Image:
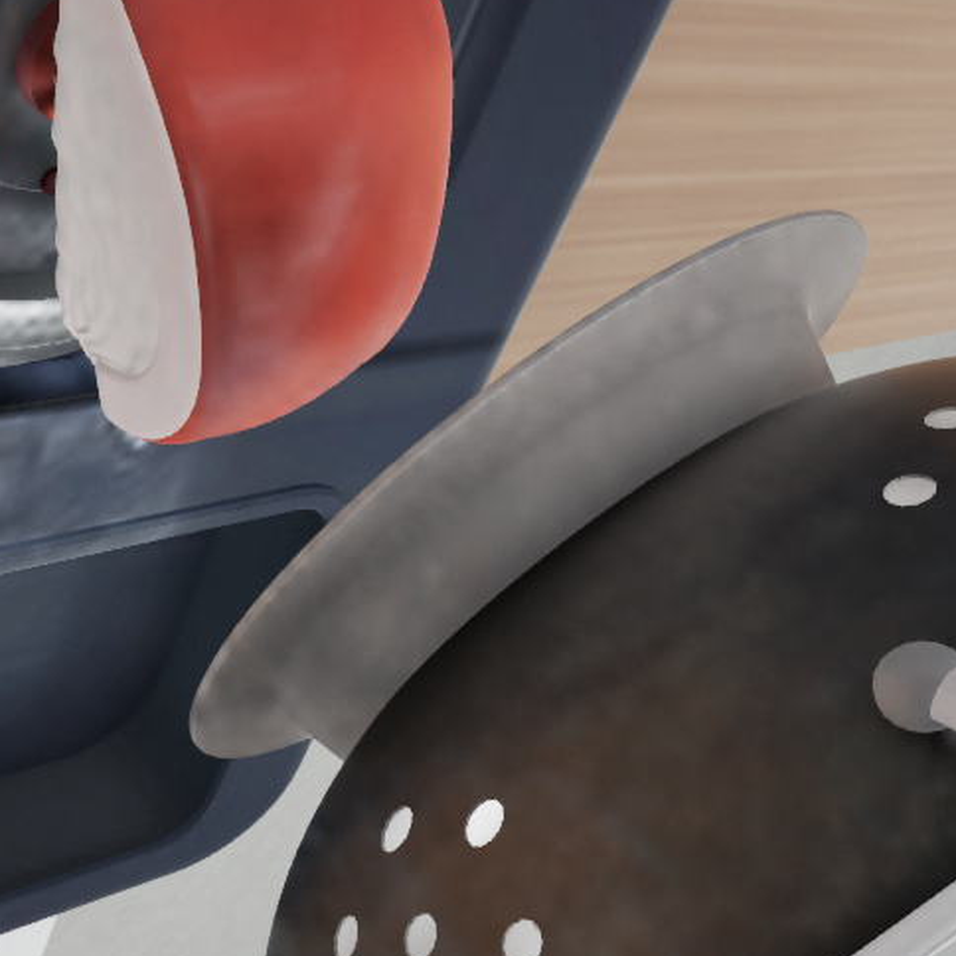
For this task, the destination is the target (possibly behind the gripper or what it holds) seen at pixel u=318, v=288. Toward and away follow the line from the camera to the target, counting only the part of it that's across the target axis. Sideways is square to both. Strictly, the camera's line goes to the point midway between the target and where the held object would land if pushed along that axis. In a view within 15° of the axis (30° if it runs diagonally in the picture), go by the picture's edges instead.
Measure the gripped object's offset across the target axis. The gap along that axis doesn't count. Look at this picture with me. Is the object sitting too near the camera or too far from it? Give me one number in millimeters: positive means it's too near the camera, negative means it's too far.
+9 mm

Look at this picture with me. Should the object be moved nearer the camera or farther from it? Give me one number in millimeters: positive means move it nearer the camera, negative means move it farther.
-9 mm

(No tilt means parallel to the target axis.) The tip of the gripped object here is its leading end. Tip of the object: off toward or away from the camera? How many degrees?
Toward, 13°

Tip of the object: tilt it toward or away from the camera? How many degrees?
Away, 13°

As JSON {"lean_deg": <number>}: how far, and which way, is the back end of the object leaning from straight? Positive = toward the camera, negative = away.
{"lean_deg": -13}
